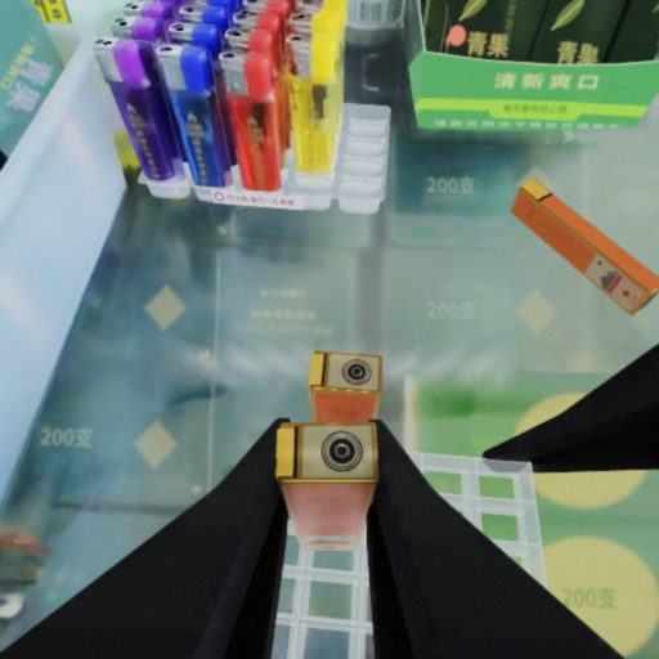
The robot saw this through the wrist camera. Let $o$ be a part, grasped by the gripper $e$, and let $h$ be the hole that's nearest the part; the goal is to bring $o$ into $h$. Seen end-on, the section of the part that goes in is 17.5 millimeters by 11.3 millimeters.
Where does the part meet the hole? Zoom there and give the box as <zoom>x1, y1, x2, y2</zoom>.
<zoom>260, 460, 420, 620</zoom>
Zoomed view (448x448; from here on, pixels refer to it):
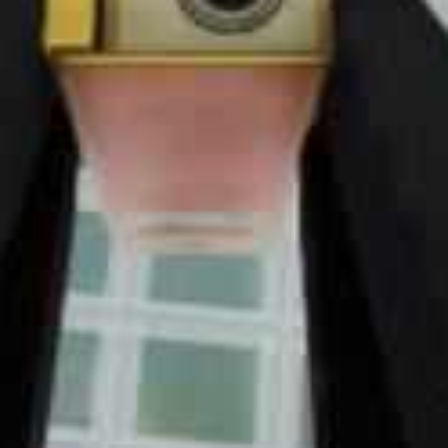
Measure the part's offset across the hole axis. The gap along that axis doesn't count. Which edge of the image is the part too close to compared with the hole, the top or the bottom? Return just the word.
top
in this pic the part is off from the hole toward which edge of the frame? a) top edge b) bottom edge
a
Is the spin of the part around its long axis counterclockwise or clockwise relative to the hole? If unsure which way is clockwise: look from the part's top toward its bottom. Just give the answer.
Counterclockwise
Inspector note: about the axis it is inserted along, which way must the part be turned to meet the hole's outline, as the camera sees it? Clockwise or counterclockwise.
clockwise
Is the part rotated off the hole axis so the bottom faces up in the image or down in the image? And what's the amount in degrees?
Up, 3°
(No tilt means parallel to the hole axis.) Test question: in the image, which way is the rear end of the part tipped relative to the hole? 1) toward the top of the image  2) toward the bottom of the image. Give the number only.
2
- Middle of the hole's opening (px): (209, 246)
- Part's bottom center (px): (194, 200)
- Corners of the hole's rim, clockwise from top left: (136, 181), (291, 195), (285, 314), (123, 298)
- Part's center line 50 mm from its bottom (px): (193, 94)
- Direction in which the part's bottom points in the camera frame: [0.00, 0.51, 0.86]
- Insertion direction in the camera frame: [-0.01, 0.56, 0.83]
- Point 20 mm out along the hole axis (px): (211, 208)
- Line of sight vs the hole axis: 11°
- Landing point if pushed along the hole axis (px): (194, 224)
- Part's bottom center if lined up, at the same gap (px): (210, 224)
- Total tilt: 3°
